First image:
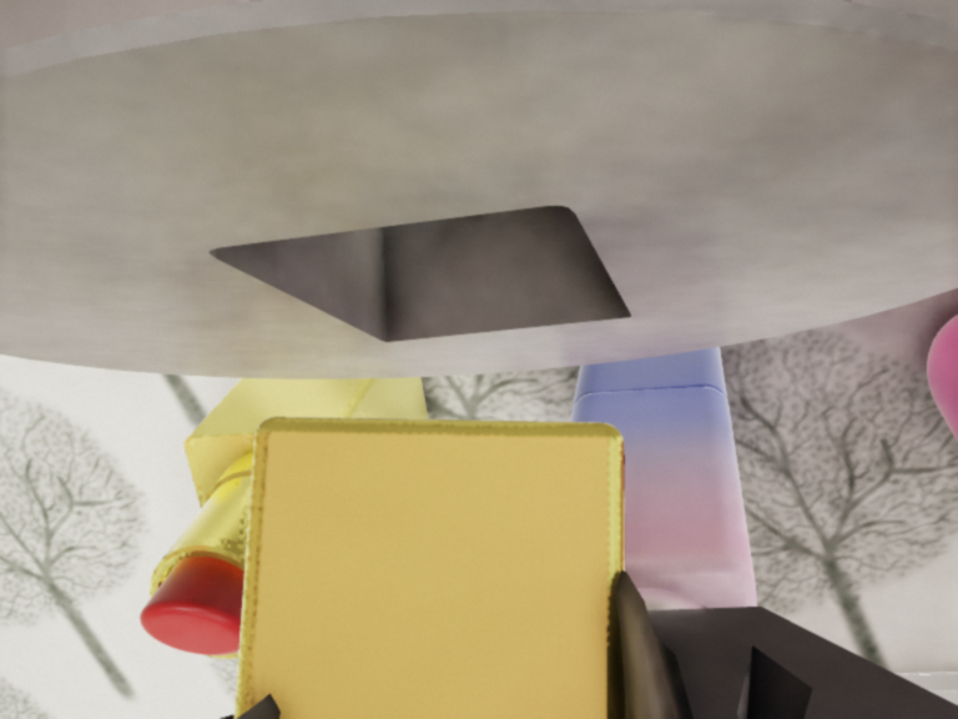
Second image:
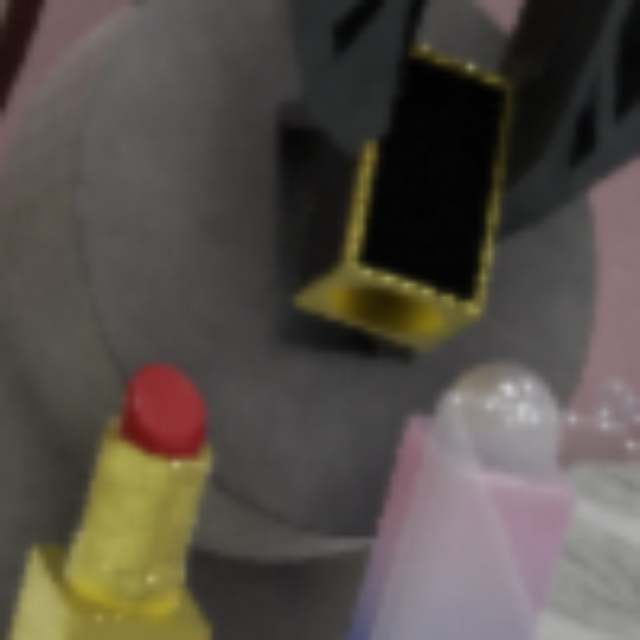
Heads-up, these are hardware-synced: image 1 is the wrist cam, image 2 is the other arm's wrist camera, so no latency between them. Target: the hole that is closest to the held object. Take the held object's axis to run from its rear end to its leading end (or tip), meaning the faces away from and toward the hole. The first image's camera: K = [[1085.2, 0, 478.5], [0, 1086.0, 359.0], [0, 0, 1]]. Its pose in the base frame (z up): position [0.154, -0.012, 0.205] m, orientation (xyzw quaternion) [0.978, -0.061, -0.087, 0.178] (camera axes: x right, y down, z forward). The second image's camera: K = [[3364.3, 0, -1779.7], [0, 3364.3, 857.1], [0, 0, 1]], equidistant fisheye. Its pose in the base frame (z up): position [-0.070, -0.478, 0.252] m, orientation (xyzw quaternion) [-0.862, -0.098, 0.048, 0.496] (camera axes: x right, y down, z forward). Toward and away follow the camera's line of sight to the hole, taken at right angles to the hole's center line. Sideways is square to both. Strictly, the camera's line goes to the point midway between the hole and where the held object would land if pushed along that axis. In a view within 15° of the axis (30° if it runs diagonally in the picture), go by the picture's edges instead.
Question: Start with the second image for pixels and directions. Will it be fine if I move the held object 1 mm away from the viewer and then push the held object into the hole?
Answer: No. Tilt the held object's rear end 5.8 degrees toward the bottom of the picture, pivoting on its leading end. Twist it 11.9 degrees anticlockwise, as seen from its rear end. Then make that move, and push it straight in.
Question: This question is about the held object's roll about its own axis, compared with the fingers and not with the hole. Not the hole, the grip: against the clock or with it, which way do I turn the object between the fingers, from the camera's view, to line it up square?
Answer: with
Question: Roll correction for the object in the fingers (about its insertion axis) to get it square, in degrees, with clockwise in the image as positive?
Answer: 2.3°
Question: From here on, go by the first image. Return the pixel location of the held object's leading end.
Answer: [453, 455]
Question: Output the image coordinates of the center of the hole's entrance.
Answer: [454, 289]
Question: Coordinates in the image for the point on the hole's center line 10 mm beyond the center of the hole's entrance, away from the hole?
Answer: [462, 425]
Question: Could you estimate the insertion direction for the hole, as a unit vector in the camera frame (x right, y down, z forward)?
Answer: [-0.06, -0.99, 0.16]
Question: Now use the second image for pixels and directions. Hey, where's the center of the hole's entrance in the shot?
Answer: [346, 230]
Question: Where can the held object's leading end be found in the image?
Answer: [377, 213]
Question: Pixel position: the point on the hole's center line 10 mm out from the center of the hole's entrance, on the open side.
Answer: [375, 218]
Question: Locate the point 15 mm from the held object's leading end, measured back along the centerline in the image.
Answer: [417, 184]
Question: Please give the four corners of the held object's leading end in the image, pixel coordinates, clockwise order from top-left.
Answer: [328, 77], [460, 126], [424, 352], [290, 304]
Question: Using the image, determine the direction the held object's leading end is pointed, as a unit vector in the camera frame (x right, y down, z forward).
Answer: [0.24, 0.09, 0.97]
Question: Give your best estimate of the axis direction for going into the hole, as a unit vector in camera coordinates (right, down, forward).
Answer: [0.18, 0.00, 0.98]
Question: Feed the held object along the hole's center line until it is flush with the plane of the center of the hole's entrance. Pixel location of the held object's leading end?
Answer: [342, 229]
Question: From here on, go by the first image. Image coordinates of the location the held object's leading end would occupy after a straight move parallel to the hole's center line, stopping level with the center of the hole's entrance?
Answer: [445, 290]
